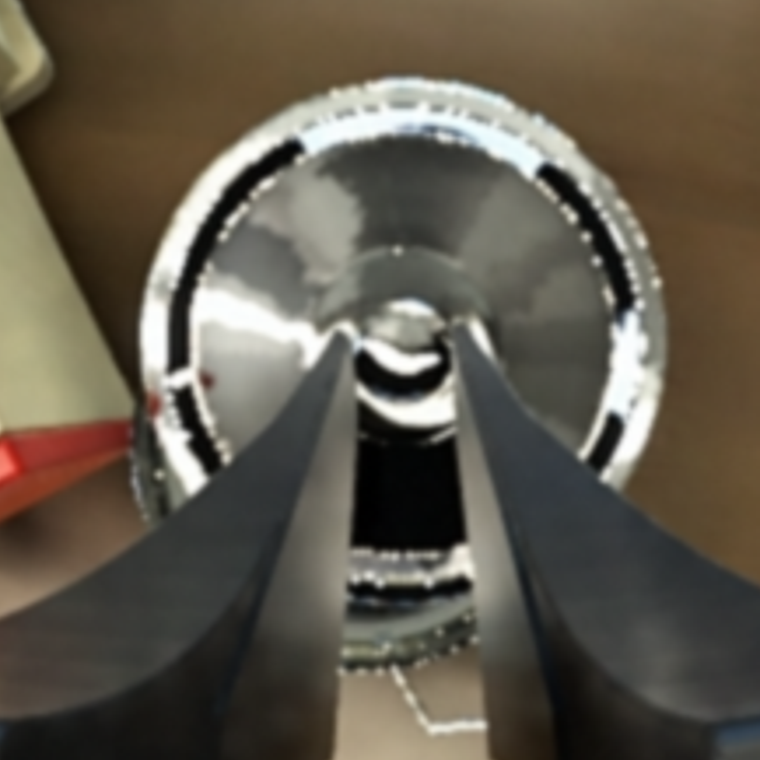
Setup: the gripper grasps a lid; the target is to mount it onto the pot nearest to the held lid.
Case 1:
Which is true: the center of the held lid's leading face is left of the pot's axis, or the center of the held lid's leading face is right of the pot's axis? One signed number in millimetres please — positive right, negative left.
8.9

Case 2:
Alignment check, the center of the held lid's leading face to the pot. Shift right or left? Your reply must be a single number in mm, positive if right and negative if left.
-8.9

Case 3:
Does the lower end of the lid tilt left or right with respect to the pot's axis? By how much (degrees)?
2 deg right

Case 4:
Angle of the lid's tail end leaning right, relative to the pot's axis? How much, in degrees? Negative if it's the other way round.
-2

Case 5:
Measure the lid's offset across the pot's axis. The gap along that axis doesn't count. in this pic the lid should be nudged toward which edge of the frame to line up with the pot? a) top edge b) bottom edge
b

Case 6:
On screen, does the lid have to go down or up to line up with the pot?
Down

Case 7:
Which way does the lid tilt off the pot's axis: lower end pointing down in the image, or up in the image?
up

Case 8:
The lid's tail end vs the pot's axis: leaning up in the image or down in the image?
down

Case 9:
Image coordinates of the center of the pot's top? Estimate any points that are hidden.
[359, 440]

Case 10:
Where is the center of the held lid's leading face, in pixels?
[403, 348]

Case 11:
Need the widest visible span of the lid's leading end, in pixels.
445

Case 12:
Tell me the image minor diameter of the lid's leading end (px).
442

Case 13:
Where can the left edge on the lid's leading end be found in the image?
[181, 351]

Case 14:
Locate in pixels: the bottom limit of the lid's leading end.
[405, 566]

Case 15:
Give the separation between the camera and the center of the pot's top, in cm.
17.1 cm

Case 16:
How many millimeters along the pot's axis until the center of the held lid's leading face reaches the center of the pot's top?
Can't tell exactly from nearly end-on: roughly 12 to 30 mm. A side view would settle it.

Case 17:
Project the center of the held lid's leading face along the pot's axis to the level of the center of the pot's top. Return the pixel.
[400, 364]

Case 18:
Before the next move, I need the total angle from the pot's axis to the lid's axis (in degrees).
13

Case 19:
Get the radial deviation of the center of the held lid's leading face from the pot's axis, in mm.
18.2
